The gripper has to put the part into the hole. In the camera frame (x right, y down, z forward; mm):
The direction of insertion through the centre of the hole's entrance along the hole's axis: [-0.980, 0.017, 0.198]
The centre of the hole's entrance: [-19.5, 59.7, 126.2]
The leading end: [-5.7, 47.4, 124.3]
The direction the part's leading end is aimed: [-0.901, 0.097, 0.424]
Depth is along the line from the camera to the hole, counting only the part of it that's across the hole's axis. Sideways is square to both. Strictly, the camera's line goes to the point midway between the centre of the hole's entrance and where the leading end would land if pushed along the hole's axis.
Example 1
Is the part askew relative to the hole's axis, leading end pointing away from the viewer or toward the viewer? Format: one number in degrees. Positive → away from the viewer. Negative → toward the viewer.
14
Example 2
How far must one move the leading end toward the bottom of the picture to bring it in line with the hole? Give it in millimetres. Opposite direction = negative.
11.5
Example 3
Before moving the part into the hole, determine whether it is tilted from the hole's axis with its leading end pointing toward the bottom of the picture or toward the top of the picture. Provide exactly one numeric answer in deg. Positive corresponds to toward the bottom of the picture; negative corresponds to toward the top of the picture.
-1
